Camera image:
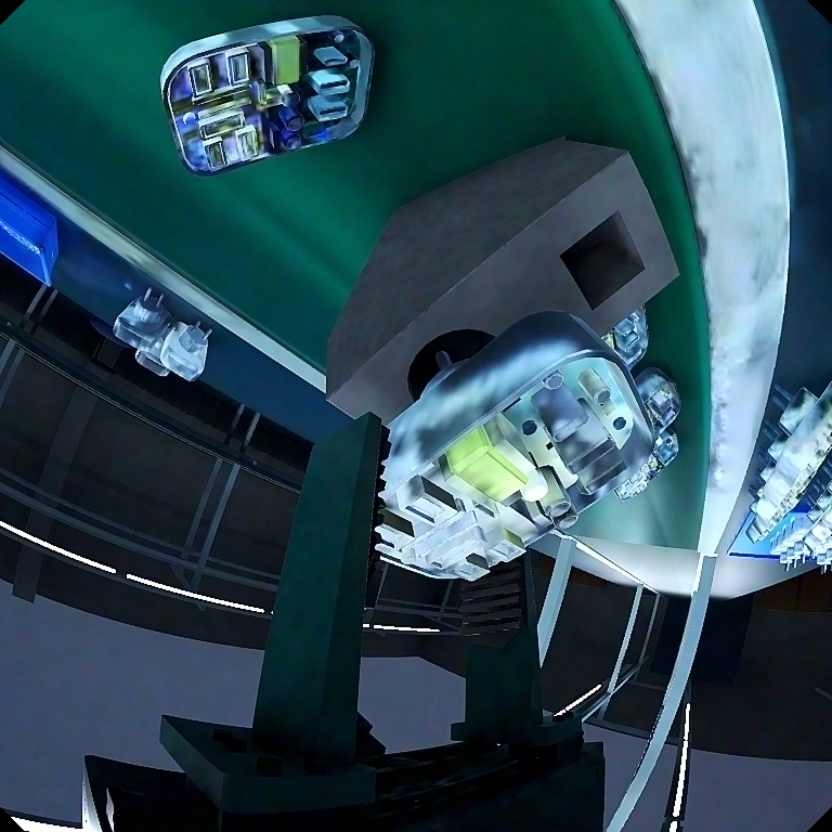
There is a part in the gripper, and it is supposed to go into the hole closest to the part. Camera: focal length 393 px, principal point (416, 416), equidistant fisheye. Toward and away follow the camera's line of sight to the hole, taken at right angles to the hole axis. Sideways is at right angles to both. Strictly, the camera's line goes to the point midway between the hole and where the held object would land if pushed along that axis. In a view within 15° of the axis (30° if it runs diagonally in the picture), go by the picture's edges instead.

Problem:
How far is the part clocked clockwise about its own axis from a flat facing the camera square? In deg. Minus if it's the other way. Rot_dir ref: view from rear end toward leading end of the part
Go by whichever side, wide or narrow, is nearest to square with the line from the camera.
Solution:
-18

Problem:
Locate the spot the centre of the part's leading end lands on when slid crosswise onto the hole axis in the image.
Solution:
(461, 378)

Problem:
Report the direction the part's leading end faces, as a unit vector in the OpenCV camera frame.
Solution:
[-0.17, -0.64, 0.75]

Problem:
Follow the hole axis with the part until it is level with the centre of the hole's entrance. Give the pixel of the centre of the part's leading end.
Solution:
(456, 368)

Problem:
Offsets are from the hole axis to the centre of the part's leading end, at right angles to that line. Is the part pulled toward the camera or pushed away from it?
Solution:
pulled

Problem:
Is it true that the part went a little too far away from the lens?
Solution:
No

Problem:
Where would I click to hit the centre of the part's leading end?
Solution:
(456, 369)

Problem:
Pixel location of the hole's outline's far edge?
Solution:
(476, 412)

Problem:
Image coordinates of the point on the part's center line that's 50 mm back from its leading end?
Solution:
(501, 471)

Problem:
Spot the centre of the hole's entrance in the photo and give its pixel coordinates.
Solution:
(460, 376)

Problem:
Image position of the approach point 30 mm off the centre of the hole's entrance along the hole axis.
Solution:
(483, 430)
